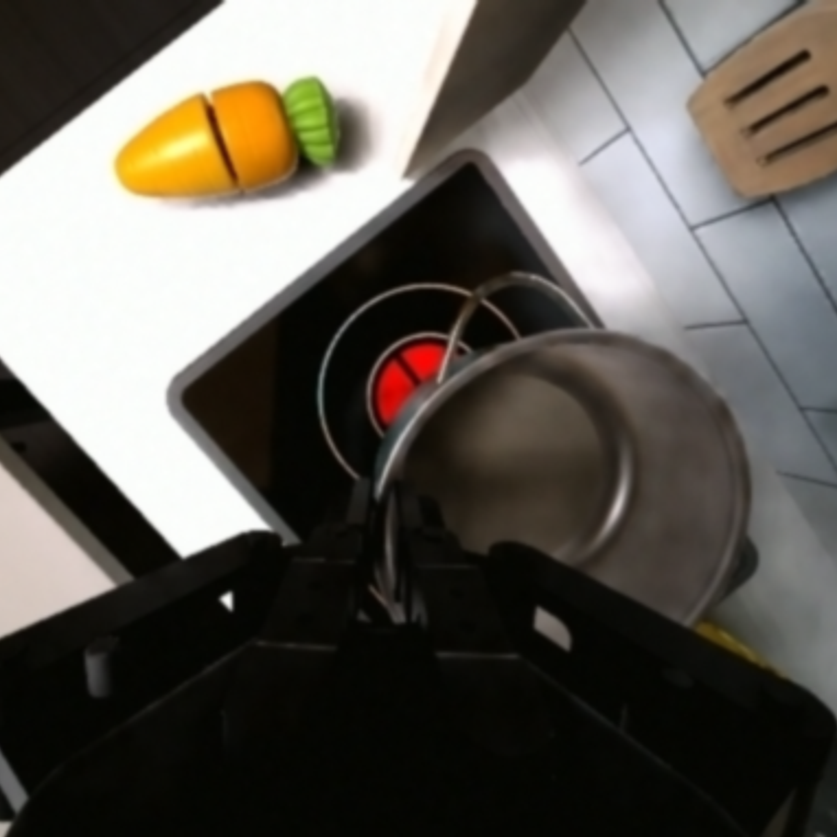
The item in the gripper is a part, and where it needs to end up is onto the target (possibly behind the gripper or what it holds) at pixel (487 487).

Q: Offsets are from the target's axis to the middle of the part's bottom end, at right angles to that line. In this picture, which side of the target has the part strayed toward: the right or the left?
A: It has strayed toward the left.

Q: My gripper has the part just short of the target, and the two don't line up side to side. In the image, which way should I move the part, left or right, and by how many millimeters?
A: Right, 8.9 mm

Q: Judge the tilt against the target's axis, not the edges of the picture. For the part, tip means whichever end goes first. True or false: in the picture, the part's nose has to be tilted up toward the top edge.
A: False

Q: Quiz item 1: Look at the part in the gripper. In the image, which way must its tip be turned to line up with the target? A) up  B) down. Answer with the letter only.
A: B

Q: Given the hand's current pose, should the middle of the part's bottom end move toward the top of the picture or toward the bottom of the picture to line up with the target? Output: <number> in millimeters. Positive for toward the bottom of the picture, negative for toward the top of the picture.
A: 15.3
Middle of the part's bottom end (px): (503, 477)
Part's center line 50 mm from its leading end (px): (563, 525)
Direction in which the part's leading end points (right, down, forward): [-0.09, -0.19, 0.98]

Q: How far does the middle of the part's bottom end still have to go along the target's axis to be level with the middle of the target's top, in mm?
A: Unclear from this far: about 33 to 59 mm. A closer look would settle it.
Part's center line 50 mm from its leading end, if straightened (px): (565, 513)
